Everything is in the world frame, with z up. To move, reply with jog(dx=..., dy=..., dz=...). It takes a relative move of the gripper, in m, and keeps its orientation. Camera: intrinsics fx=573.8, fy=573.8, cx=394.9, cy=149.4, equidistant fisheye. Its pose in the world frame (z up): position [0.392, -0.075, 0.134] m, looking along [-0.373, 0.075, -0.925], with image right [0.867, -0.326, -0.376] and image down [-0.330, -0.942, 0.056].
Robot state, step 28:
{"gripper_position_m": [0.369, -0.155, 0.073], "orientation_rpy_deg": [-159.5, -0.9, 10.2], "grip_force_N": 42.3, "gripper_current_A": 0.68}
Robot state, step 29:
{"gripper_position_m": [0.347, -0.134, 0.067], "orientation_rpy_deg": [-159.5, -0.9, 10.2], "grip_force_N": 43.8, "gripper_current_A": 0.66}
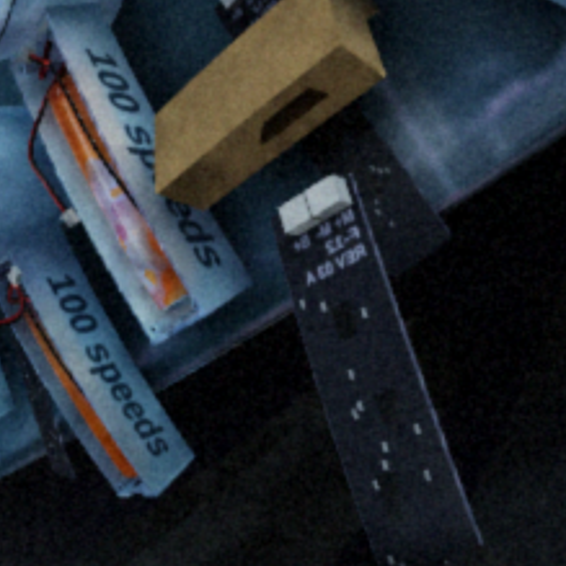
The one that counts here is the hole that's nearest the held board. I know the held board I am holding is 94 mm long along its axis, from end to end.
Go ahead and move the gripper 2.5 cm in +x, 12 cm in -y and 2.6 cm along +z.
jog(dx=0.025, dy=-0.120, dz=0.026)

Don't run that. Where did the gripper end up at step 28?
[0.369, -0.155, 0.073]

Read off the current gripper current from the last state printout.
0.66 A
